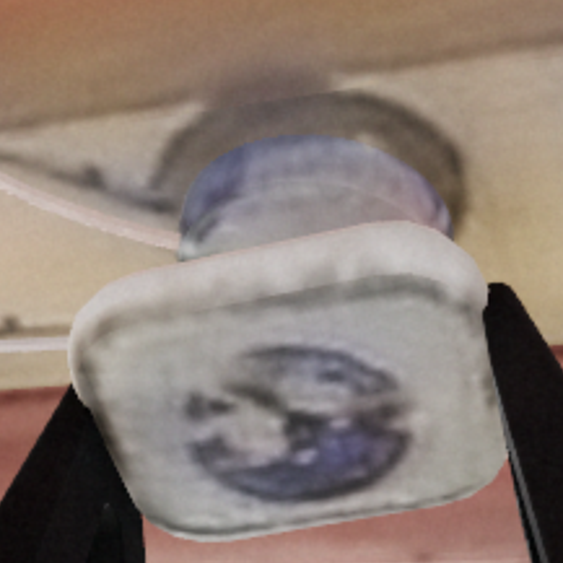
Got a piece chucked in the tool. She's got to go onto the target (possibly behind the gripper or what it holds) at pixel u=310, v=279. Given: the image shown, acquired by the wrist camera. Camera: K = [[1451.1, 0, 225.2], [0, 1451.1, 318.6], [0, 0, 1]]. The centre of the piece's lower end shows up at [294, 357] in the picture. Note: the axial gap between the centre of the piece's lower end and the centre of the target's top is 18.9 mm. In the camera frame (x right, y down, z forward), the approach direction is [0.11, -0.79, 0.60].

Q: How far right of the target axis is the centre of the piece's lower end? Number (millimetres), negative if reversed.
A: -1
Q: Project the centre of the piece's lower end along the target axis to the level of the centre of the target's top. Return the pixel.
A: [307, 232]
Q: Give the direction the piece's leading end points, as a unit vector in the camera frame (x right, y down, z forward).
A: [0.02, -0.68, 0.74]
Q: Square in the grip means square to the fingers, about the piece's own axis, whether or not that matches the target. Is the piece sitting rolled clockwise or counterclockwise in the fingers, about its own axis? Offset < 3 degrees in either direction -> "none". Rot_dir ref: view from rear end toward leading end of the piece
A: none
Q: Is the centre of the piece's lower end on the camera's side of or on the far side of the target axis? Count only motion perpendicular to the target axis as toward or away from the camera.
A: Camera's side
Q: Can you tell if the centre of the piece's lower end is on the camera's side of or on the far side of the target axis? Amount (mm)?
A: Camera's side, 9 mm
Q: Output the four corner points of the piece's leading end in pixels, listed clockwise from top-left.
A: [63, 279], [453, 197], [505, 428], [163, 489]
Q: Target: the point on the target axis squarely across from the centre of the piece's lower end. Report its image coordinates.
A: [298, 402]
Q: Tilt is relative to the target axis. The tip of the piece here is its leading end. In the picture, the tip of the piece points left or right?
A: left
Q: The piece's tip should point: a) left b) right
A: b
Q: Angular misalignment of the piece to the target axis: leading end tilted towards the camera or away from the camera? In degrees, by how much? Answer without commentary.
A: Away, 10 degrees
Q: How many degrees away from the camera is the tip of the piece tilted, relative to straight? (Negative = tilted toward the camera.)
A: 10°
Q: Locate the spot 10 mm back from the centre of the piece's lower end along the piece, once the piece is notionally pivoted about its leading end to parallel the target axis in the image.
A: [287, 431]
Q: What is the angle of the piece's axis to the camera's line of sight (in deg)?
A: 44 degrees
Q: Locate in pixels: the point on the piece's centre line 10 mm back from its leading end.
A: [296, 421]
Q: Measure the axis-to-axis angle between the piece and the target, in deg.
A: 12 degrees
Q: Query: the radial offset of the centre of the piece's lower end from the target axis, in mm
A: 9 mm
